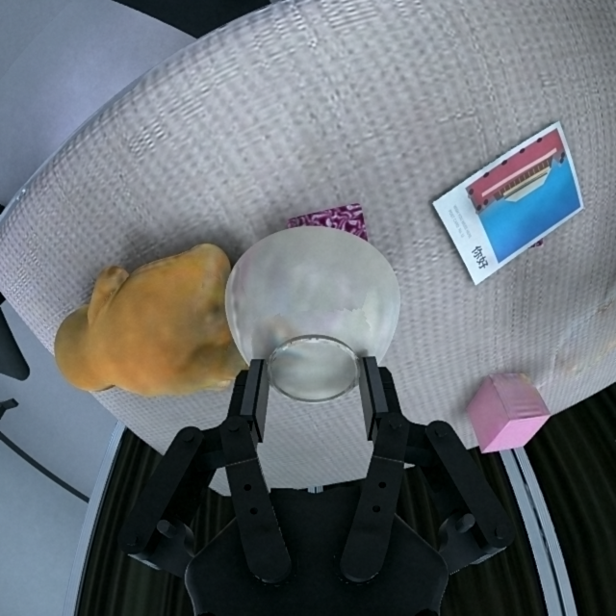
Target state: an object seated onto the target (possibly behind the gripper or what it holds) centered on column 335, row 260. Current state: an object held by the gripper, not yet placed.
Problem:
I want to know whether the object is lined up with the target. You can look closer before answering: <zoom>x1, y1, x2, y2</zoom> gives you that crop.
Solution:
<zoom>210, 170, 460, 420</zoom>
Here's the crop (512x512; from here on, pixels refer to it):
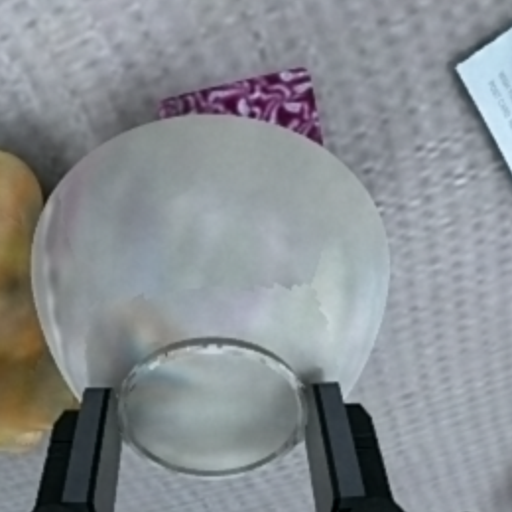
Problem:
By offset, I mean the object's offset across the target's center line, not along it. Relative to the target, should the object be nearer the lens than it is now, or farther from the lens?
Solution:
Nearer
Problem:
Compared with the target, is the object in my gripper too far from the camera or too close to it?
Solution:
It's too far from the camera.
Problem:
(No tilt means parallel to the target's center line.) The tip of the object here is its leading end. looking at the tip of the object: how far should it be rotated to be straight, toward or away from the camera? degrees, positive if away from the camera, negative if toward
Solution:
-1.5°
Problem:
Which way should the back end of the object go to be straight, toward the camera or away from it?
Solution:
Away from the camera, by 1.5°.
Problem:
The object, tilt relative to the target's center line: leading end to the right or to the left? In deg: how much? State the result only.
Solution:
Left, 0.2 degrees
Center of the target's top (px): [256, 184]
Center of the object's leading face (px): [210, 284]
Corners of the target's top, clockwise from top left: [154, 101], [309, 65], [343, 258], [211, 286]
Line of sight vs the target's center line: 27.3 degrees
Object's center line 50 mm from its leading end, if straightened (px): [211, 395]
